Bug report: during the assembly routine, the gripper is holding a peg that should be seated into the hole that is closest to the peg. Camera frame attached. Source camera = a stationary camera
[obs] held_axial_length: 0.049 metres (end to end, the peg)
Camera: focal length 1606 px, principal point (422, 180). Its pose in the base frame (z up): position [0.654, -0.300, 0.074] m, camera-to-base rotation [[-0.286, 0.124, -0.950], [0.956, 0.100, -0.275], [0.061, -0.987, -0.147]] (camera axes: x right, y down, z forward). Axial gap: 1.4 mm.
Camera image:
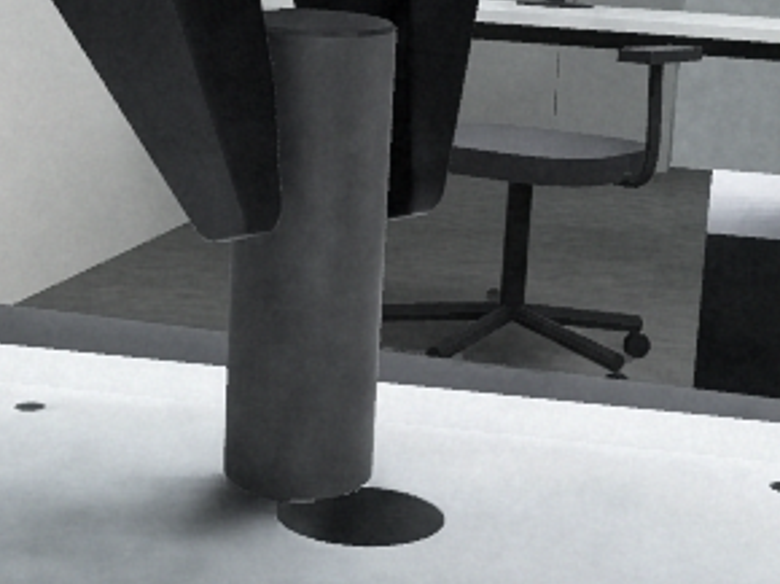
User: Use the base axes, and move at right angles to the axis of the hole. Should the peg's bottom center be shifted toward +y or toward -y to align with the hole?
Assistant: +y
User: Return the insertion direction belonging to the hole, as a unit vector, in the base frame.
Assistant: [0.00, 0.00, -1.00]
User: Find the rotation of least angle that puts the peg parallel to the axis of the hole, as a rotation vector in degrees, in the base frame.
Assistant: [1, -5, 0]
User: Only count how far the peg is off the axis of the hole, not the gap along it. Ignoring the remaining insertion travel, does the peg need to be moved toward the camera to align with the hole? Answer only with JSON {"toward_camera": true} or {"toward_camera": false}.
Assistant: {"toward_camera": true}
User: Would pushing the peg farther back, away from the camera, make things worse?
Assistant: Yes
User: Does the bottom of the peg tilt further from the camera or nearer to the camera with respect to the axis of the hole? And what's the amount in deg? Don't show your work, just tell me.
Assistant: 5° further
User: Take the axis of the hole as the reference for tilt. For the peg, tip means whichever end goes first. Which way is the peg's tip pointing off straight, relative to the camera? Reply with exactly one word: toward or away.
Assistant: away
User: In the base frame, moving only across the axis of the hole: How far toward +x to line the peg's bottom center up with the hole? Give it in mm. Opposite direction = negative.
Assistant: 5.4
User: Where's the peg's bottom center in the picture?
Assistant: (298, 472)
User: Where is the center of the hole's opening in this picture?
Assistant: (360, 513)
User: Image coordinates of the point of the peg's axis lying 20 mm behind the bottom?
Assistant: (305, 295)
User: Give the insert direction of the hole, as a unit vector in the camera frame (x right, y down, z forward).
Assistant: [-0.06, 0.99, 0.15]
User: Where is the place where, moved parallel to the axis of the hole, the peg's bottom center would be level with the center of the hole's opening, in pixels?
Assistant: (297, 484)
